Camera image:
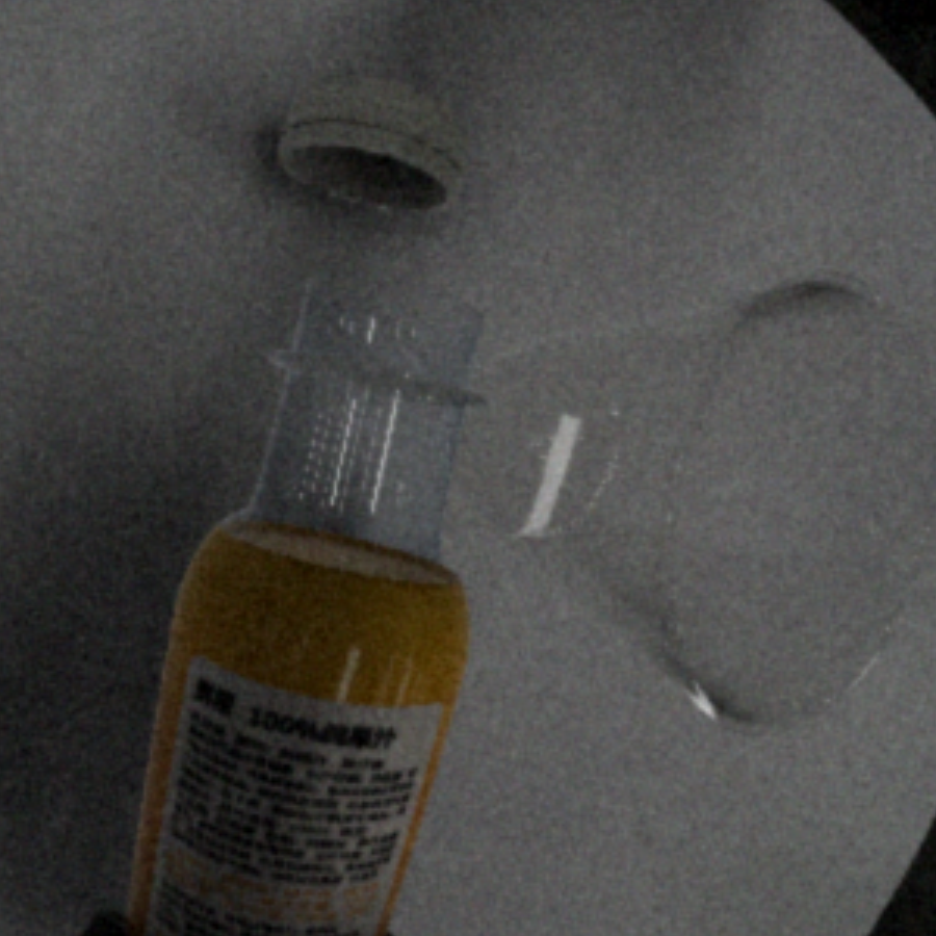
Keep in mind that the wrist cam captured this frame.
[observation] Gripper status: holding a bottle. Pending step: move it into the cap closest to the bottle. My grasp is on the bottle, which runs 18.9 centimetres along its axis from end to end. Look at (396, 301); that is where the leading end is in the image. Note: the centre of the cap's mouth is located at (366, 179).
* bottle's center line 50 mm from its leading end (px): (334, 576)
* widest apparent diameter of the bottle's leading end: 180 px
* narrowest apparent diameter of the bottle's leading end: 39 px
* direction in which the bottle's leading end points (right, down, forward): [0.22, -0.98, -0.01]
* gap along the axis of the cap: 27 mm
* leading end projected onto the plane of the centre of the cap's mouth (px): (428, 164)
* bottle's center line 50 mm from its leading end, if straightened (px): (331, 572)
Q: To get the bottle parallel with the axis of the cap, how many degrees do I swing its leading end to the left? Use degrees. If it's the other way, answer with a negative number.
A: -1
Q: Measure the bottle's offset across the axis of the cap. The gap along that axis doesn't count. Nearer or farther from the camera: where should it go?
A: farther
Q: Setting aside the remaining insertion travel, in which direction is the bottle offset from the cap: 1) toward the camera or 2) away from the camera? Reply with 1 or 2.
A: 1
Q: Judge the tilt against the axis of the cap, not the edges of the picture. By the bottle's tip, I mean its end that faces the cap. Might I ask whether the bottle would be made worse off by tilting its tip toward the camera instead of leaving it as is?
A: No
